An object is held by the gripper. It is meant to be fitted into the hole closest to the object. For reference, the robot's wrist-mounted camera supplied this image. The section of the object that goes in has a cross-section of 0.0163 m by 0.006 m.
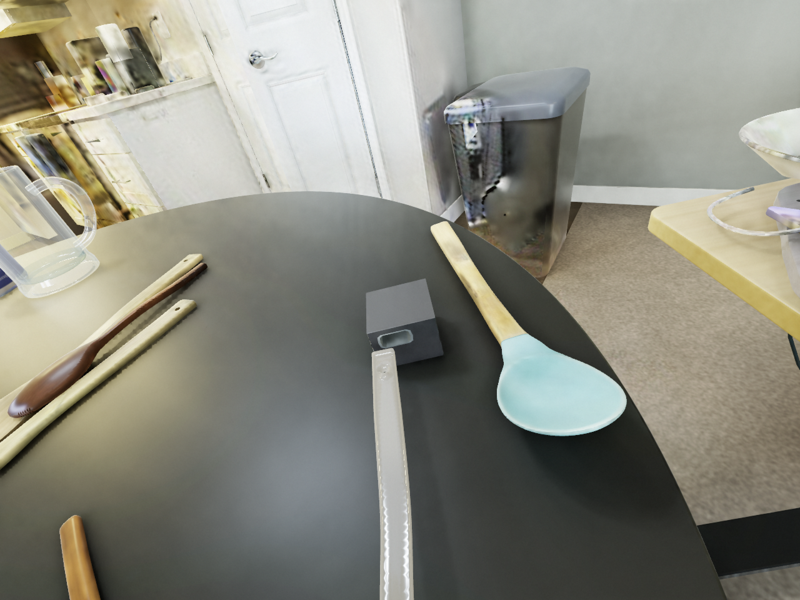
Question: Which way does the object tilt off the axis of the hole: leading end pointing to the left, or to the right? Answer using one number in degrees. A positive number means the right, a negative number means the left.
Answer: 0
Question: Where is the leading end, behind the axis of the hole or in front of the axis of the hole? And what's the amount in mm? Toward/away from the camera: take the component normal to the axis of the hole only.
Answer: 4.0 mm behind
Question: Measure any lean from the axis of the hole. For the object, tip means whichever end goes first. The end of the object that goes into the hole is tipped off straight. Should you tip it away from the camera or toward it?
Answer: toward
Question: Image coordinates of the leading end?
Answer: (383, 351)
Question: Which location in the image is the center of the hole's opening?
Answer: (395, 339)
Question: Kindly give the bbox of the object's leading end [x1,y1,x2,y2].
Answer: [371, 347, 394, 356]
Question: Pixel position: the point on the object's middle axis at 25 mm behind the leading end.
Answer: (384, 377)
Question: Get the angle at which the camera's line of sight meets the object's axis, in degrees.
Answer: 40
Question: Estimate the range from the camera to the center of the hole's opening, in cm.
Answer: 25.9 cm
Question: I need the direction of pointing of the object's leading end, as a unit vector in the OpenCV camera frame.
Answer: [-0.08, -0.53, 0.84]
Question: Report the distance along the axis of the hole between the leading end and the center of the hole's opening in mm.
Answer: 7.4 mm
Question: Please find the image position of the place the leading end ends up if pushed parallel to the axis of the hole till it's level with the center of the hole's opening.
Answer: (382, 344)
